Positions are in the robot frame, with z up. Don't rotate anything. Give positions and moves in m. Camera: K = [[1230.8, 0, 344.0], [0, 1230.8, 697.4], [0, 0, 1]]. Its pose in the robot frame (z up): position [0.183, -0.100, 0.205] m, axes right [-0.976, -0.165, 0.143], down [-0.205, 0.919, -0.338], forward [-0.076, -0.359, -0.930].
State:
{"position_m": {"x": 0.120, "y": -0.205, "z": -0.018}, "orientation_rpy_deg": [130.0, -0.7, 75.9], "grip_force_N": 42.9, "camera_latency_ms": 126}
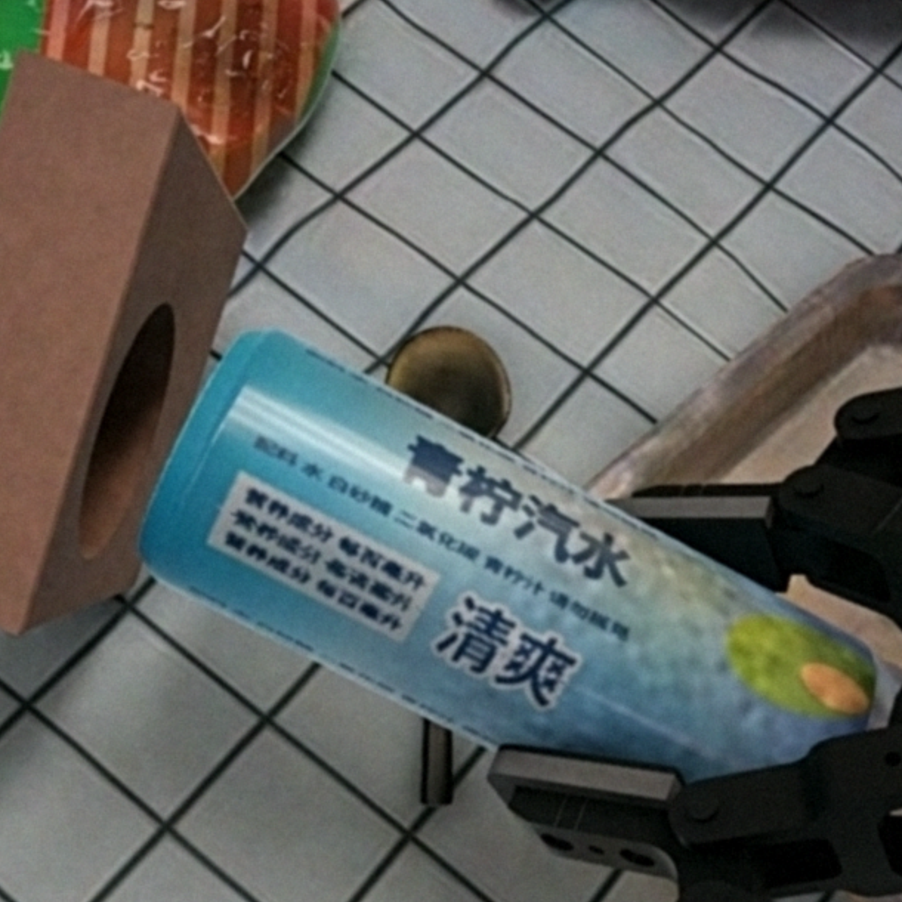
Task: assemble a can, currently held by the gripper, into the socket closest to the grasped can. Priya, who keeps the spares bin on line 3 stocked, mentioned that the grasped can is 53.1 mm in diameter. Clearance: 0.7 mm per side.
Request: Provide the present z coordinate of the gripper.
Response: -0.018 m
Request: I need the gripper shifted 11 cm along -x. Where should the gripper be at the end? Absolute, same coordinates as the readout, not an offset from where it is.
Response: {"x": 0.010, "y": -0.205, "z": -0.018}
